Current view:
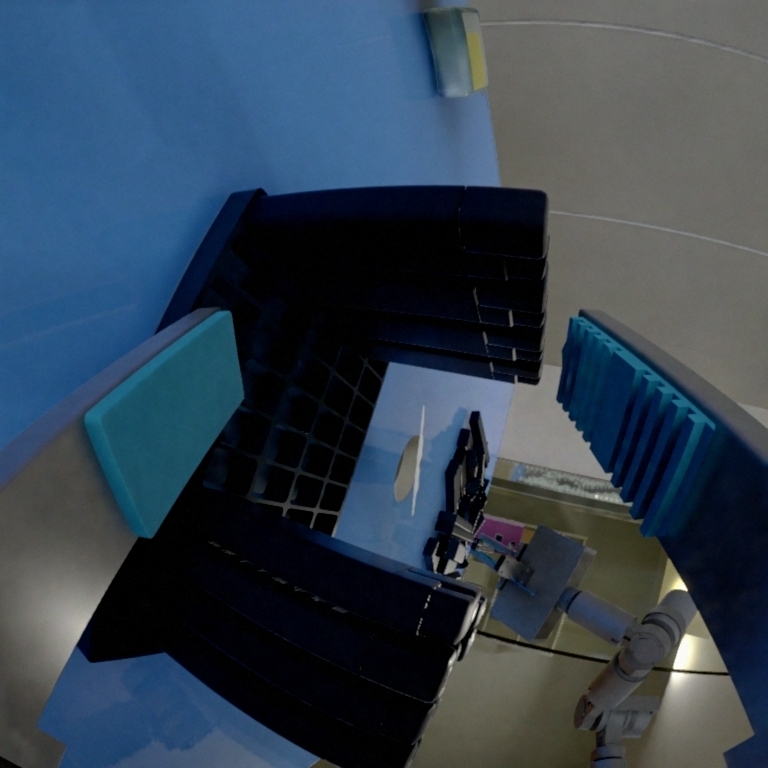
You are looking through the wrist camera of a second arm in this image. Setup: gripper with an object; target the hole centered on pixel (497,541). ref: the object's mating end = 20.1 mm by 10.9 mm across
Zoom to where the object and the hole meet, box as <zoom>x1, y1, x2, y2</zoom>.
<zoom>450, 510, 550, 610</zoom>
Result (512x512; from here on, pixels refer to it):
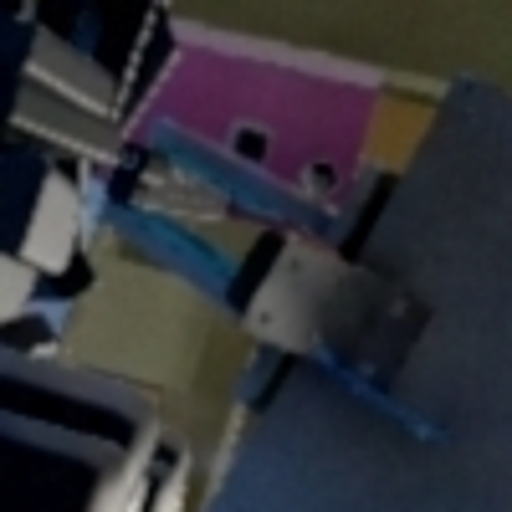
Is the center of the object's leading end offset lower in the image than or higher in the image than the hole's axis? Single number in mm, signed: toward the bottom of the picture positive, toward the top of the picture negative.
10.0
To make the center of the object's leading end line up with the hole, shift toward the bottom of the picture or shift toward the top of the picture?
Up
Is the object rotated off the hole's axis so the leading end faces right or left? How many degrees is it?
Right, 14°
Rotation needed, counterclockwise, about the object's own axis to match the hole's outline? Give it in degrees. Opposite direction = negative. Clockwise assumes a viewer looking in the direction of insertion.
1
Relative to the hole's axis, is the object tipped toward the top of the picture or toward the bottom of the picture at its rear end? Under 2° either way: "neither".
Up
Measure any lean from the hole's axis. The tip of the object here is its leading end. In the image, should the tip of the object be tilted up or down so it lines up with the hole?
up
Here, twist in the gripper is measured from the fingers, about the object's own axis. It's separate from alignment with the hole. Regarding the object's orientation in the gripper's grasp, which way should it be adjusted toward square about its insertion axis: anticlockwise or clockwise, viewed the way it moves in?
Clockwise
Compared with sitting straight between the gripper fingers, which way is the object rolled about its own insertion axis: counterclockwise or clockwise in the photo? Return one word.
counterclockwise
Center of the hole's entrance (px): (244, 159)
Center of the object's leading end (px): (215, 191)
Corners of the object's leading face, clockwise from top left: (211, 158), (240, 167), (220, 225), (191, 215)
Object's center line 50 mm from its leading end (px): (159, 181)
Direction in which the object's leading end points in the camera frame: [0.58, 0.41, 0.71]
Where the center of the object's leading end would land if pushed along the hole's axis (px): (217, 188)
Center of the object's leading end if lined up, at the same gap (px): (243, 162)
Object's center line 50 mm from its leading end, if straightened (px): (196, 226)
